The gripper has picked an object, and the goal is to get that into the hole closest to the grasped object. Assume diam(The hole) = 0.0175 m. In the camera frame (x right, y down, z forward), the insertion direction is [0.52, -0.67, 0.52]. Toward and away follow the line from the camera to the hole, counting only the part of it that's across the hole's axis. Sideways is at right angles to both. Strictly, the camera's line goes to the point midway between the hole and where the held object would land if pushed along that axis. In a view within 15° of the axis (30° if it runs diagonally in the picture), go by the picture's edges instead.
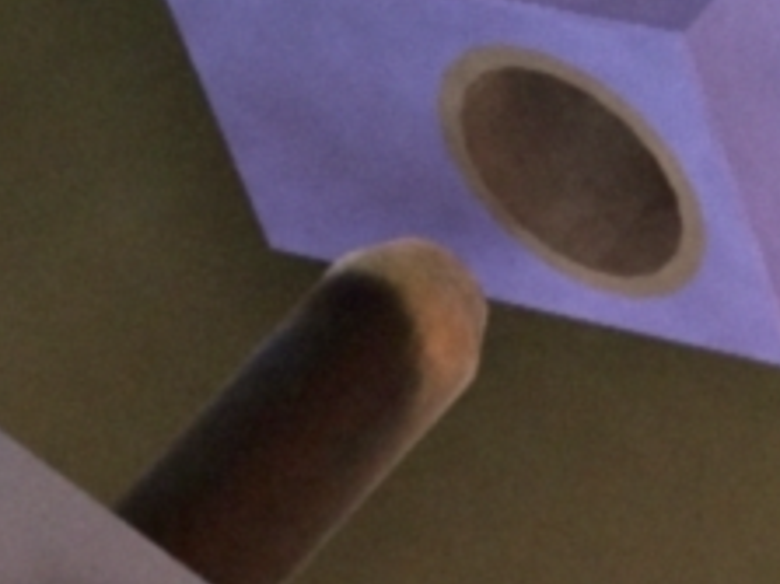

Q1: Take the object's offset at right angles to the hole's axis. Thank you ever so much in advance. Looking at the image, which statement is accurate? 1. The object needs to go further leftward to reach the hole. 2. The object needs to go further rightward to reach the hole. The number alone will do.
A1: 2
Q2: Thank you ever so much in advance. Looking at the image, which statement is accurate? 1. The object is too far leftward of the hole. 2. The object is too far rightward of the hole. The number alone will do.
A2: 1
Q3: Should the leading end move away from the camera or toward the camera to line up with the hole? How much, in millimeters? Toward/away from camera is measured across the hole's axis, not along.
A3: Toward, 5 mm
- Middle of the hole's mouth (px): [570, 173]
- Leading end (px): [439, 283]
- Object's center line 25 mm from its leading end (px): [211, 530]
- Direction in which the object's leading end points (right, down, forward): [0.53, -0.66, 0.53]
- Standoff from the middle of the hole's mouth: 10 mm
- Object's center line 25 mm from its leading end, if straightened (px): [214, 535]
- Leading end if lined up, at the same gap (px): [487, 267]
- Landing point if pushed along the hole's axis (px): [522, 189]
